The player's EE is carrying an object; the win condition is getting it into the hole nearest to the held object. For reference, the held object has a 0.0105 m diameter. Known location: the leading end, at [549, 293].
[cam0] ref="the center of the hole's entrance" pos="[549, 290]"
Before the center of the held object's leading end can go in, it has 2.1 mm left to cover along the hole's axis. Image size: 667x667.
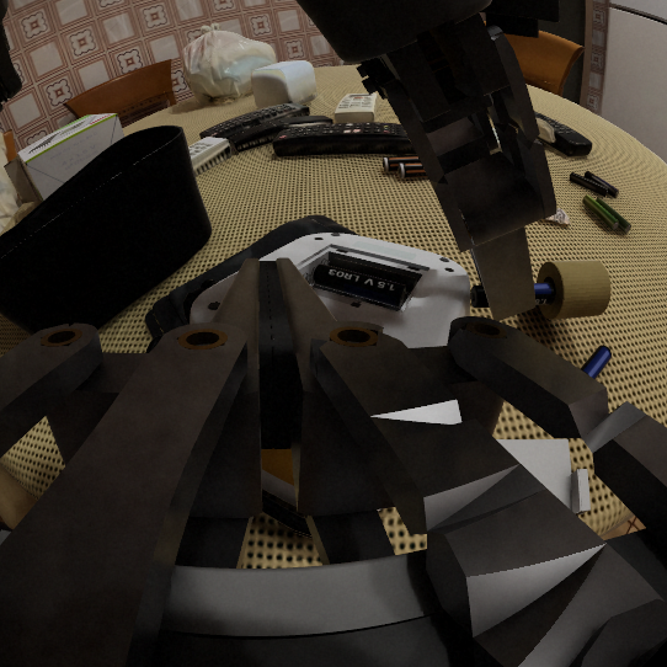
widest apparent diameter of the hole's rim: 29 px
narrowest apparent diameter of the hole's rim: 13 px
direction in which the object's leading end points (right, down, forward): [0.98, -0.04, -0.21]
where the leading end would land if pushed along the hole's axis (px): [553, 293]
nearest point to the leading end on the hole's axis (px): [545, 290]
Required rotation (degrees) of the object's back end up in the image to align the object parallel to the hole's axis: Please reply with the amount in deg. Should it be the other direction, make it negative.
0
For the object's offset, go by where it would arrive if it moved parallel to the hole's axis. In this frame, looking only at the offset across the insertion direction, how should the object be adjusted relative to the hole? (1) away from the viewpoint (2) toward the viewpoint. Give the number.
1
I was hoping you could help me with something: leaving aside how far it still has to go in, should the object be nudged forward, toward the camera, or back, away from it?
back
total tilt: 1°
